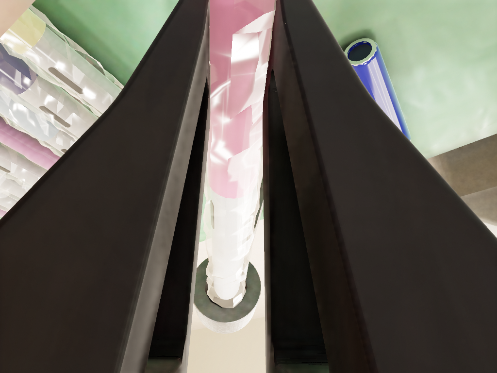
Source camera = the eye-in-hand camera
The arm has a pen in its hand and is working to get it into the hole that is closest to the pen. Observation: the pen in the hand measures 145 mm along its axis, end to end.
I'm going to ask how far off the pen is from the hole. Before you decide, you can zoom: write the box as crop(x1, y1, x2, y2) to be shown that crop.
crop(150, 200, 280, 330)
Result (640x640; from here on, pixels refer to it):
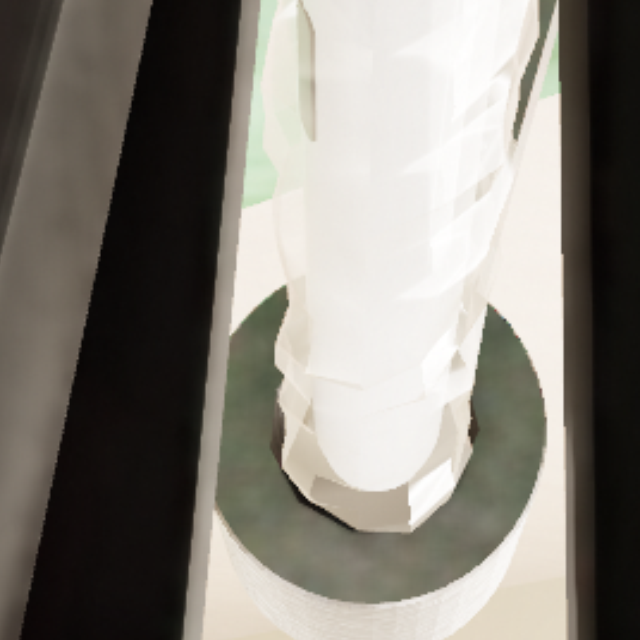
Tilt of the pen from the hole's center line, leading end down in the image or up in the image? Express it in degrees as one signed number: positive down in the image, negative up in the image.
+7.7
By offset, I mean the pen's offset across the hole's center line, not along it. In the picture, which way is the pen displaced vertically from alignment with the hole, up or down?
Down
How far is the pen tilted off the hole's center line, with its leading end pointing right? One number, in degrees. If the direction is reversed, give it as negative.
-0.5
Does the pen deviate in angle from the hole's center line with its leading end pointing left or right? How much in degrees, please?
Left, 0.5°
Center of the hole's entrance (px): (374, 424)
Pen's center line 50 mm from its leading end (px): (391, 166)
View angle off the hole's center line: 14.0°
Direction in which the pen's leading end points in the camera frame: [-0.07, 0.59, 0.80]
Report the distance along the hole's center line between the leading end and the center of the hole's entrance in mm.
Can't tell exactly when looking along the axis: about 0 to 6 mm. A side view would help.
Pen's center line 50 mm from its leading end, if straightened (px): (383, 260)
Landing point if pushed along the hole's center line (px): (376, 455)
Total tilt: 7.7°
